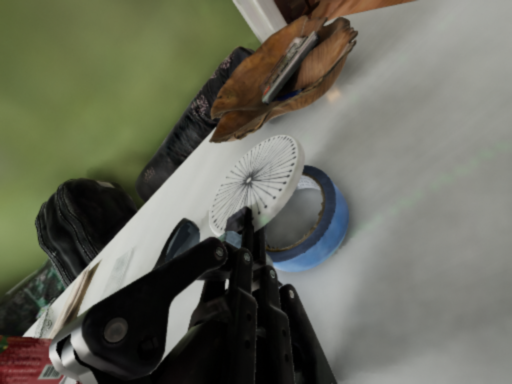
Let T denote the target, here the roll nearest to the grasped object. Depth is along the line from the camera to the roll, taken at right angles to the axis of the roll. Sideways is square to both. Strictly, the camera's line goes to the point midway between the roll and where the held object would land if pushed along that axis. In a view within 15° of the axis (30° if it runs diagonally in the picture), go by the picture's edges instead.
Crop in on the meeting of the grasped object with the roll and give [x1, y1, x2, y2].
[170, 120, 410, 360]
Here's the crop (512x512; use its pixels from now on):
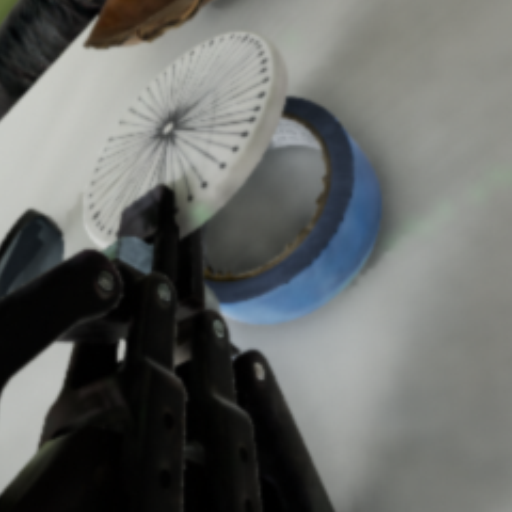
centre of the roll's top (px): (239, 189)
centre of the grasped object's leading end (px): (180, 140)
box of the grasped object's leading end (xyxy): [95, 42, 289, 257]
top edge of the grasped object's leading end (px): (262, 43)
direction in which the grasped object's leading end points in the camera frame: [0.67, 0.56, 0.49]
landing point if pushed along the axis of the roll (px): (218, 171)
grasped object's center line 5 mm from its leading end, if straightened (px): (172, 134)
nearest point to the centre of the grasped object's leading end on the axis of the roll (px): (200, 156)
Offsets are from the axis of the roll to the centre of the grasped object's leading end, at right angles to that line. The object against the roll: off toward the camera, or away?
away
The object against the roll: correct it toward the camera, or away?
toward the camera
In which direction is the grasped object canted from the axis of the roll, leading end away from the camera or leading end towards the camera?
towards
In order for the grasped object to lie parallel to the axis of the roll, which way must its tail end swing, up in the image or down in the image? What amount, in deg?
down, 1°
